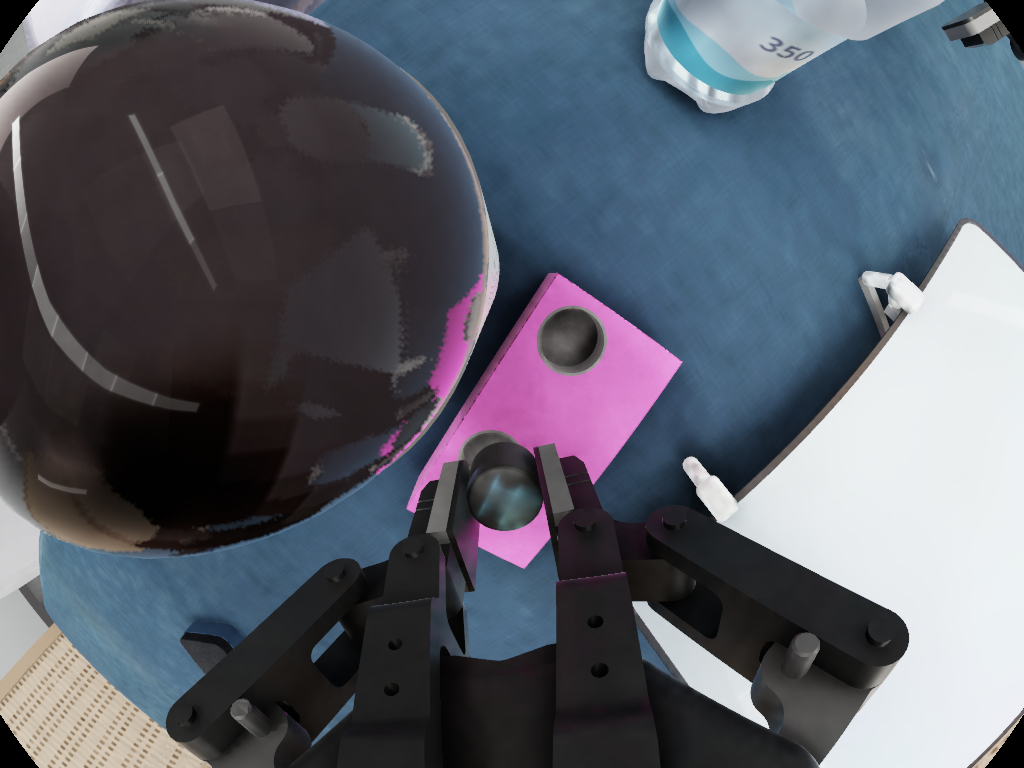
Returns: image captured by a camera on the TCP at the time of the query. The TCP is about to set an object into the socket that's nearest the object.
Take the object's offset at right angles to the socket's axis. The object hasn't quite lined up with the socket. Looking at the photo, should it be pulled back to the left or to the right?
It should be pulled back to the left.
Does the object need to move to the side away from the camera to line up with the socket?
Yes
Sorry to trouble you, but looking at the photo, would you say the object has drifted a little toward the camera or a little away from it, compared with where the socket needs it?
toward
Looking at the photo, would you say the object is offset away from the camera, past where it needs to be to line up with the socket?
No
